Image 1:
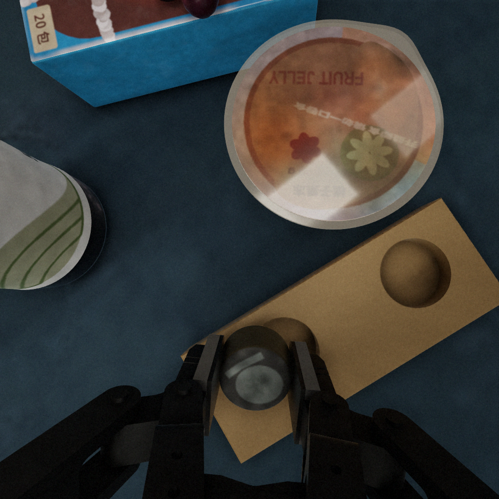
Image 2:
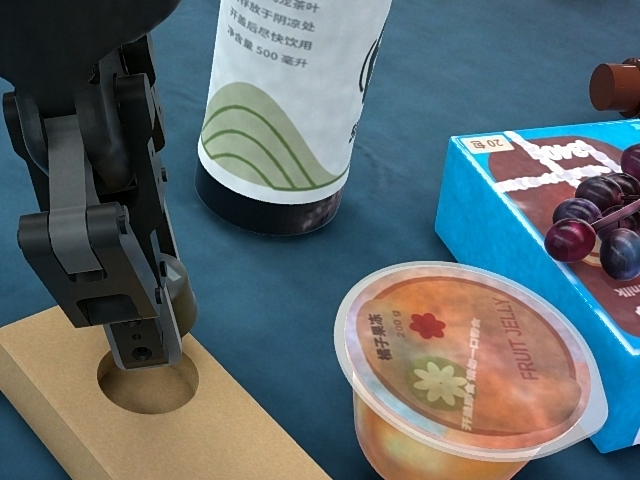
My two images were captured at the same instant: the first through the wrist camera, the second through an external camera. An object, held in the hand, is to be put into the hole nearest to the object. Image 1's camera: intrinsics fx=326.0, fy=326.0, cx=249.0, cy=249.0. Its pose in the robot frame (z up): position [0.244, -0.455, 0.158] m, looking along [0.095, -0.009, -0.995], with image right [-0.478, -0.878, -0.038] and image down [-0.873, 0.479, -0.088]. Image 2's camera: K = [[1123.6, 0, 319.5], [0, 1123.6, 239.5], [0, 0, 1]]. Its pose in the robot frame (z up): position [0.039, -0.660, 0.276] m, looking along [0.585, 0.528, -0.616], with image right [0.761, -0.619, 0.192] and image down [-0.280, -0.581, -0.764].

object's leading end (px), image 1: (255, 356)
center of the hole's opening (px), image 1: (284, 352)
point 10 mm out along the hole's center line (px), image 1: (285, 357)
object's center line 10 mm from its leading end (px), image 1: (255, 369)
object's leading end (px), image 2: (154, 317)
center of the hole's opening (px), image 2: (148, 376)
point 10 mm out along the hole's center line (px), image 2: (151, 355)
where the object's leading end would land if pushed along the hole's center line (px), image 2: (149, 347)
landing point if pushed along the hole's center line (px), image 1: (256, 349)

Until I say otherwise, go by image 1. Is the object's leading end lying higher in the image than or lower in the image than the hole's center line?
higher

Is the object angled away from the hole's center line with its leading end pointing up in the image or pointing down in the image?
up

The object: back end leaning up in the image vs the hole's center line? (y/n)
no
